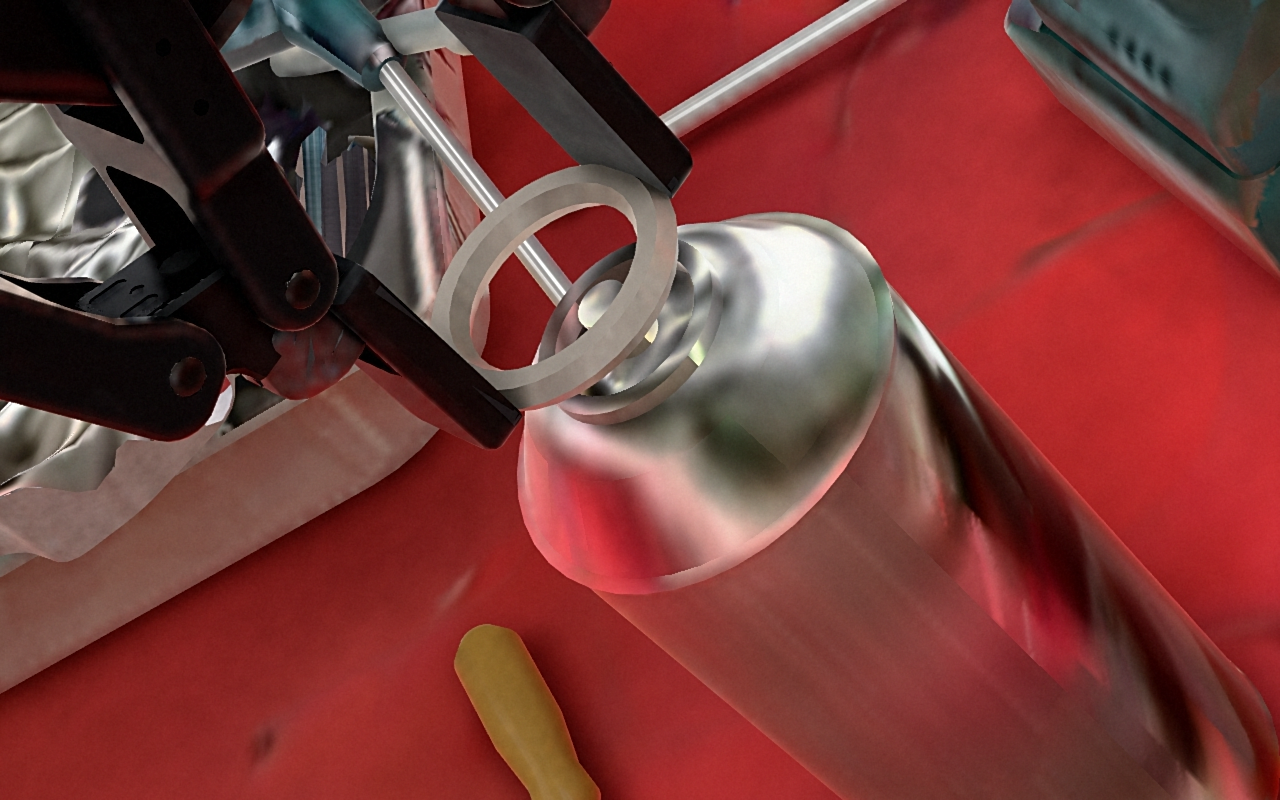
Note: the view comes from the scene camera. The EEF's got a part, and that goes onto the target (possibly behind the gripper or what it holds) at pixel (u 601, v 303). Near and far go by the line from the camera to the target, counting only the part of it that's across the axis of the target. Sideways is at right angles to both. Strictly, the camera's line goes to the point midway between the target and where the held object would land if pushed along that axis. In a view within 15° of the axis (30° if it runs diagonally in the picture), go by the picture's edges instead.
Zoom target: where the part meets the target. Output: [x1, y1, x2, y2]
[380, 140, 730, 490]
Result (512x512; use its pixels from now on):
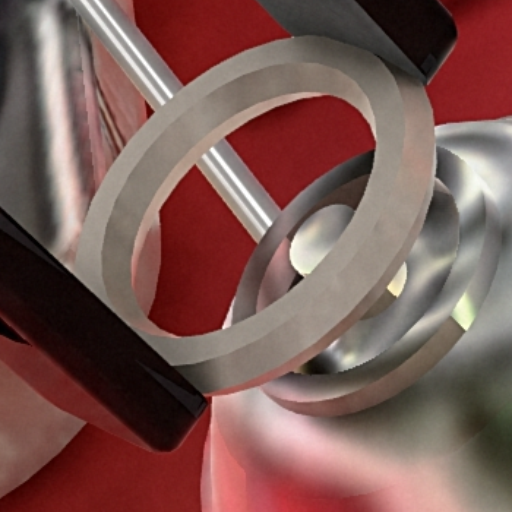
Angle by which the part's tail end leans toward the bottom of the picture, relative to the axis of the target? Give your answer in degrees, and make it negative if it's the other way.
-1
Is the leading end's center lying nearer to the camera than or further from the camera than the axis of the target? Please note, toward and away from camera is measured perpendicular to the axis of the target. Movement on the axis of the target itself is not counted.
further
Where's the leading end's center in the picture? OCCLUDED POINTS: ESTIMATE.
[268, 229]
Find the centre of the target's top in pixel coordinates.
[323, 238]
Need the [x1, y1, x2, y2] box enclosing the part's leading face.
[100, 62, 444, 403]
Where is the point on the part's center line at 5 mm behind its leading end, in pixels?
[239, 200]
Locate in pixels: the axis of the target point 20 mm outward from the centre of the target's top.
[204, 123]
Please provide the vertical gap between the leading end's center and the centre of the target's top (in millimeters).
4 mm
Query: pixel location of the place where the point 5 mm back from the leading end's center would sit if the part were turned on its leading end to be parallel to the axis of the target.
[238, 201]
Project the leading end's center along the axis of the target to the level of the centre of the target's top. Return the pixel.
[291, 251]
